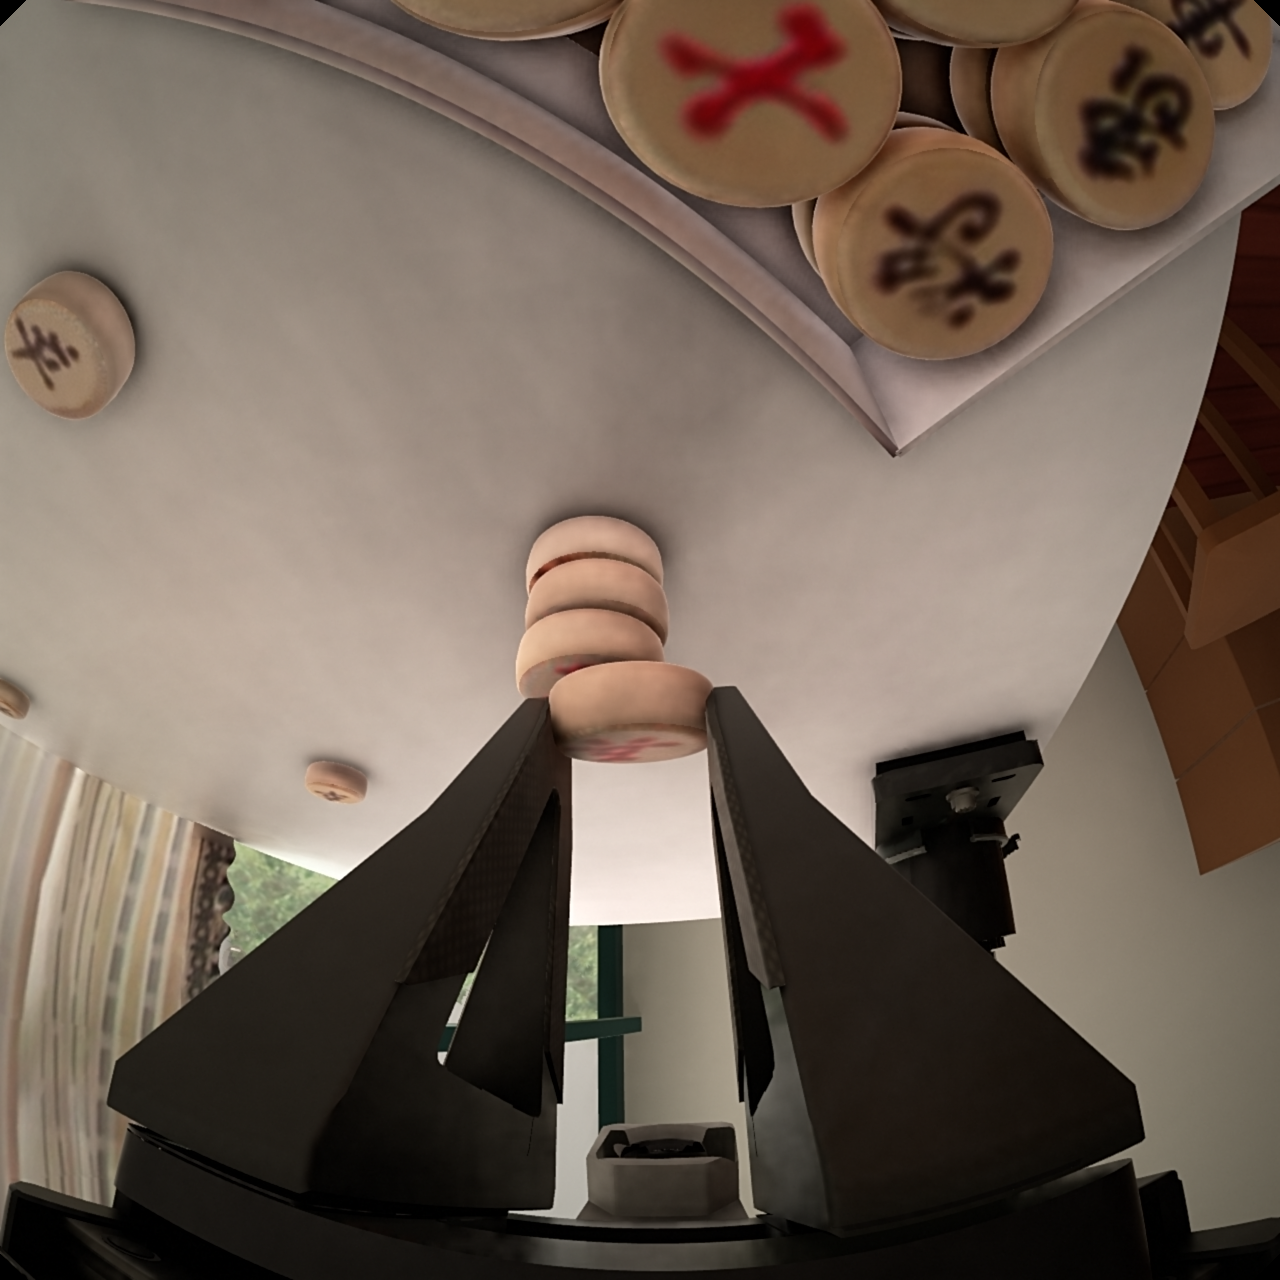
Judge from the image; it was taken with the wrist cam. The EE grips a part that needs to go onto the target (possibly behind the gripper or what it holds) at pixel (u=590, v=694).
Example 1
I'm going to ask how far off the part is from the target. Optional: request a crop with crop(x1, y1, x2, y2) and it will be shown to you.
crop(420, 450, 820, 850)
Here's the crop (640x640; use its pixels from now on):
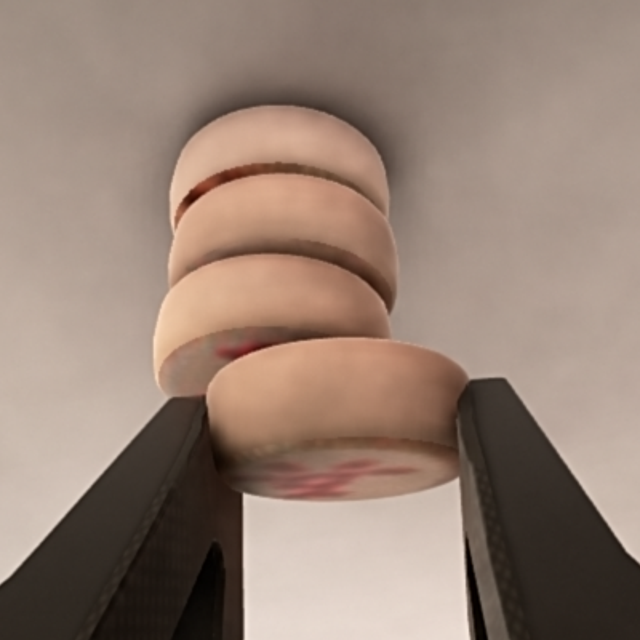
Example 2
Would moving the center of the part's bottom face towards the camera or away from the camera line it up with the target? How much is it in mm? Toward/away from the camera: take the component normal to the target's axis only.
9 mm away
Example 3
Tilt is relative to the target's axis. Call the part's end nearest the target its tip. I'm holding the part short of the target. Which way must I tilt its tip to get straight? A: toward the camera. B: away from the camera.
B
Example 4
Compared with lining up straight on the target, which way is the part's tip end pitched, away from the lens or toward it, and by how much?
Toward the lens, 10°
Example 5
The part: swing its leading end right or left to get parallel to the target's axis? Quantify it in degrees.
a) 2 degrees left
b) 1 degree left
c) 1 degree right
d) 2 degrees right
d
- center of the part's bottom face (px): (338, 379)
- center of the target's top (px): (272, 391)
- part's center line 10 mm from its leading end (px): (342, 477)
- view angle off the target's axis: 62 degrees
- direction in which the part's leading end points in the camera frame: [-0.04, -0.92, 0.40]
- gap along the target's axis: 4 mm
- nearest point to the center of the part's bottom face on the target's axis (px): (271, 420)
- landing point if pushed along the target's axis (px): (338, 349)
